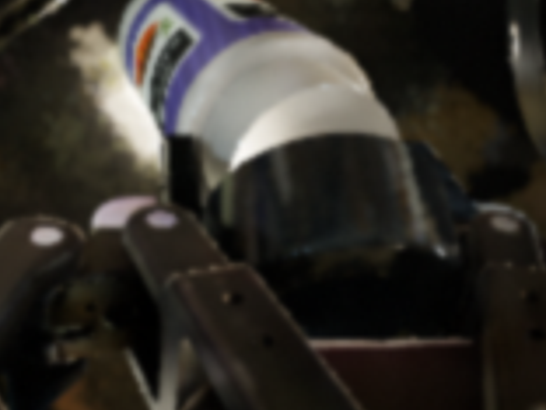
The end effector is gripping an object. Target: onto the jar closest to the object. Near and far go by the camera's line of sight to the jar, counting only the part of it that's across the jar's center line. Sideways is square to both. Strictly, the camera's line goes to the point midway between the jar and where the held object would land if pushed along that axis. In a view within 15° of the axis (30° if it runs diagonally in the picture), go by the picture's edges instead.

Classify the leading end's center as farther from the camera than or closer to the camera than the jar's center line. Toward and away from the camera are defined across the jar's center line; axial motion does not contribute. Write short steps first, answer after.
Leading end at (324, 214), jar at (317, 177)
Gap along the axis ≈ 15.5 mm
Pushed straight on, it lands at (294, 178)
Its miss has a component of 14.3 px closer to the camera
Scale that way ≈ 4.14 px/mm
Offset = 14.3 / 4.14 = 3.5 mm
Answer: closer
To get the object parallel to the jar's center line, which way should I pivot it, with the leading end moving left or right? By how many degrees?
25° left
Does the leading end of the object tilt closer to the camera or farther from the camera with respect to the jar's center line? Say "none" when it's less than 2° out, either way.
closer
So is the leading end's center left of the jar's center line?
yes
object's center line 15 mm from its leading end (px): (335, 285)
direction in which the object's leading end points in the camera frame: [0.01, -0.76, 0.65]
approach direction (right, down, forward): [-0.18, -0.40, 0.90]
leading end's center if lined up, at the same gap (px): (349, 212)
